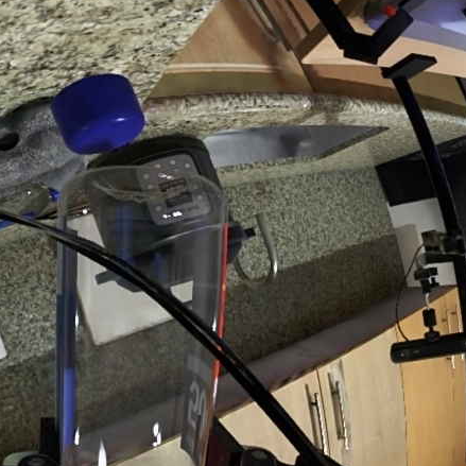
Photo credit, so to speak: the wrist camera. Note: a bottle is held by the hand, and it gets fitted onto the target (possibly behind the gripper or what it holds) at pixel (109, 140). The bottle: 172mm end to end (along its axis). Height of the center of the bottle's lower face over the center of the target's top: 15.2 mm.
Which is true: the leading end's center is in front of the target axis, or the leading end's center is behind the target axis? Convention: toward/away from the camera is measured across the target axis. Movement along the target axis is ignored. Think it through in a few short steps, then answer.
Leading end at (141, 180), target at (109, 140)
Gap along the axis ≈ 15.2 mm
Pushed straight on, it lands at (127, 147)
Its miss has a component of 12.6 px away from the viewer
Scale that way ≈ 0.87 px/mm
Offset = 12.6 / 0.87 = 14.5 mm
Answer: Behind
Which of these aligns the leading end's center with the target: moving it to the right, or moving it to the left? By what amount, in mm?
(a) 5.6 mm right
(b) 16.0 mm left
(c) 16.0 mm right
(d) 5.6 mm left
d
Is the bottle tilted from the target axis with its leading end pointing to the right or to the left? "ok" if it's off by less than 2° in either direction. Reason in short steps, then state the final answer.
Leading end at (141, 180)
50 mm back along its center line: (137, 307)
If it were straight, that would be at (183, 301)
The difference has a component of 45.6 px to the left
At about 2.57 px/mm, that's 45.6 / 2.57 = 17.7 mm
Its rear end leans asin(17.7 / 50) = 21° that way, so its leading end points to the right
Answer: Right
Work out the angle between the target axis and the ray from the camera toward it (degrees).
69°
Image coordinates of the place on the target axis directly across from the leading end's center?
(123, 176)
